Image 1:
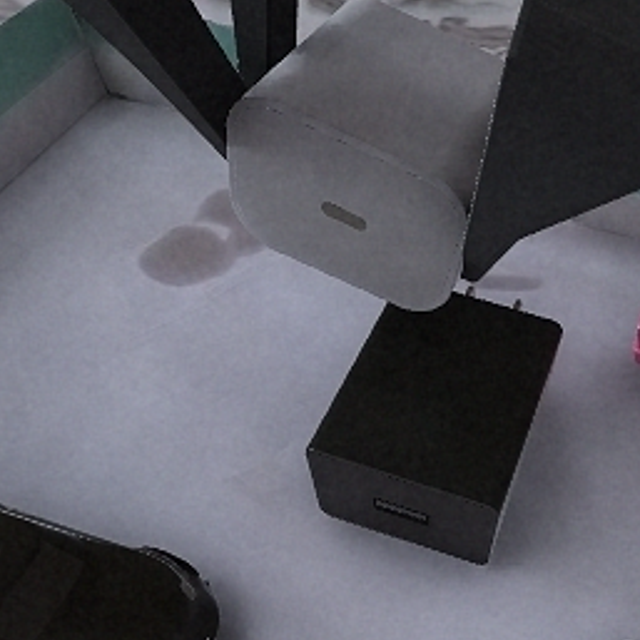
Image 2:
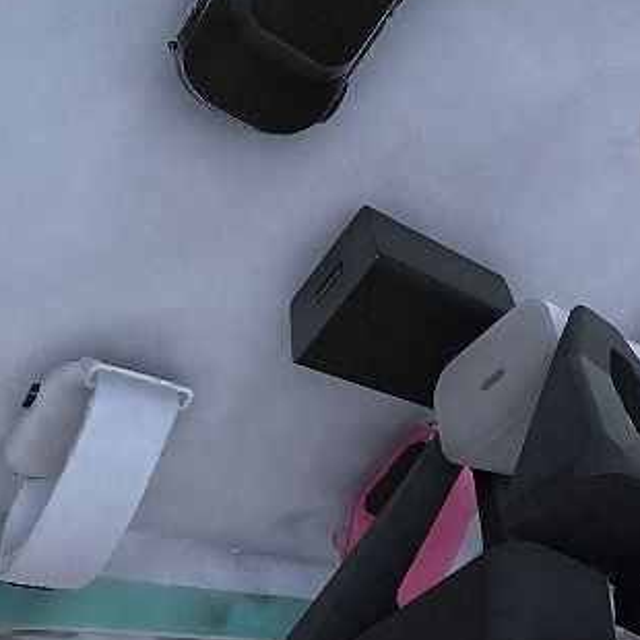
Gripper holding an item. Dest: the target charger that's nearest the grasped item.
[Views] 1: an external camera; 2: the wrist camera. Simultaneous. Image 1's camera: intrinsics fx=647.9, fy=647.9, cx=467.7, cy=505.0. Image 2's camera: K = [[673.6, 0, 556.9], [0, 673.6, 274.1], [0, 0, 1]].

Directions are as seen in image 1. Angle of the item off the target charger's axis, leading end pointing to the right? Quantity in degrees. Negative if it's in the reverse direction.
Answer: -11

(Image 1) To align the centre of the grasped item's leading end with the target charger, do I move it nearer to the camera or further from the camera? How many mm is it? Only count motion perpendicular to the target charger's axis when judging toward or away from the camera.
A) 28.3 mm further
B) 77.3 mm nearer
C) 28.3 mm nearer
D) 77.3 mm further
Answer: C

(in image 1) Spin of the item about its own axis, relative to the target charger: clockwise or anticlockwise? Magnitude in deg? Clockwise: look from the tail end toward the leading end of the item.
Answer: 0°

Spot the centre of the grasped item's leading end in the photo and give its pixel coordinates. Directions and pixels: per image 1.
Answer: (378, 218)

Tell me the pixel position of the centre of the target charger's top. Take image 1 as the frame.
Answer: (443, 379)

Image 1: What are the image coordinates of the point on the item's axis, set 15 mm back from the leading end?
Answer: (390, 150)

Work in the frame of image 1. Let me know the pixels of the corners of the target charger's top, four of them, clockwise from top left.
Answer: (402, 273), (563, 322), (494, 509), (303, 446)

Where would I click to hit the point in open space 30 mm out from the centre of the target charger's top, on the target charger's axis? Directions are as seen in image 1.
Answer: (450, 264)

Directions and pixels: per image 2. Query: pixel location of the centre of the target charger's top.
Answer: (415, 346)

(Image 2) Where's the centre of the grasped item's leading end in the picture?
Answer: (539, 356)

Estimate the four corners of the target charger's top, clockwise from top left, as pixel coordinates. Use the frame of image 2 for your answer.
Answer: (377, 257), (526, 330), (446, 417), (292, 364)

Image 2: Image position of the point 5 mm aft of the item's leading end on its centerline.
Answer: (544, 371)

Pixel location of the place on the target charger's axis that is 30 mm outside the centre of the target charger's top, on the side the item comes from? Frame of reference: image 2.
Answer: (436, 425)

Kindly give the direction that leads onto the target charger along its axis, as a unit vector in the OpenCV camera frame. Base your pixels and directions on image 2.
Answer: [-0.33, -0.57, 0.75]

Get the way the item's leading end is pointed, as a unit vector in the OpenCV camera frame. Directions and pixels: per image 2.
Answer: [-0.26, -0.72, 0.64]

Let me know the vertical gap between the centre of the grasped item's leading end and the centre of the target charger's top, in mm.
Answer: 17.0

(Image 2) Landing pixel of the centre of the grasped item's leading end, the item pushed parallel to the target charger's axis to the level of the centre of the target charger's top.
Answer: (521, 317)

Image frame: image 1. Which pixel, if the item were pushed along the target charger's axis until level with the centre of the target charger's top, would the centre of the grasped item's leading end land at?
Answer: (382, 282)
